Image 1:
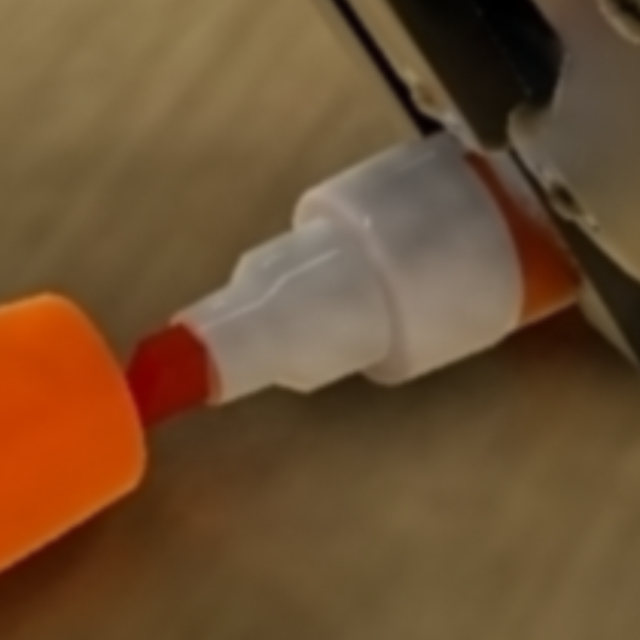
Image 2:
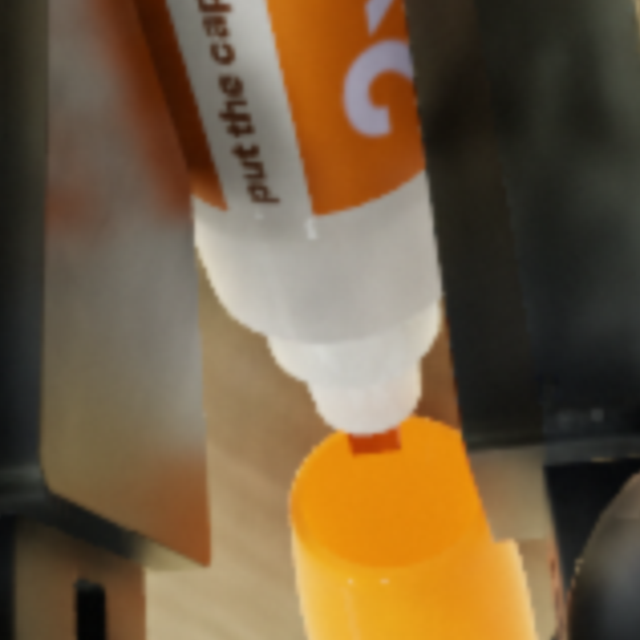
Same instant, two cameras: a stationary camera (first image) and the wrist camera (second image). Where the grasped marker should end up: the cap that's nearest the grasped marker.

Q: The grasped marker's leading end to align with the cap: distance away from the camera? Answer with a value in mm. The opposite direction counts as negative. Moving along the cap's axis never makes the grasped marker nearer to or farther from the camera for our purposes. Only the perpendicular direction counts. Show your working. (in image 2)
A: Image 2: leading end at (377, 436), cap at (389, 491)
Image 1: leading end at (124, 403), cap at (91, 390)
Let g be the gap along the axis, d the offset away from image 2's camera, and s the offset to the right in image 2
s ≈ 0.0 mm
In image 2 it looks 4.0 mm out along the axis: 0.61 g + 0.79 d = 4.0
In image 1 it looks 1.7 mm out along the axis: 0.95 g - 0.25 d + 0.19 s = 1.7
Solving: g = 2.6 mm, d = 3.1 mm
Answer: -3.1

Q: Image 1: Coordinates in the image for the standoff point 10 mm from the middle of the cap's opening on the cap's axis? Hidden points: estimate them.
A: (213, 335)

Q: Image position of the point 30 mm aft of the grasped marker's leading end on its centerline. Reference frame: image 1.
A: (465, 244)

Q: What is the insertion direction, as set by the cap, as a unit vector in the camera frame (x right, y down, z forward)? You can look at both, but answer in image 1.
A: [-0.79, 0.37, -0.49]

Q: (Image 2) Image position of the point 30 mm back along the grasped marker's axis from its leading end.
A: (308, 104)

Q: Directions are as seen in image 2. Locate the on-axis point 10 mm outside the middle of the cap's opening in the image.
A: (370, 401)

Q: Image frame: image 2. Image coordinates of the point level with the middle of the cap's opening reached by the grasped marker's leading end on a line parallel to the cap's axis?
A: (382, 458)

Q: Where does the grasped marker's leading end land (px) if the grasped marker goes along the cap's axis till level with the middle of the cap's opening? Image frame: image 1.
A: (92, 418)

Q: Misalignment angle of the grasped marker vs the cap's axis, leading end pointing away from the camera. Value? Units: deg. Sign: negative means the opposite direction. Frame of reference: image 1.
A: +1
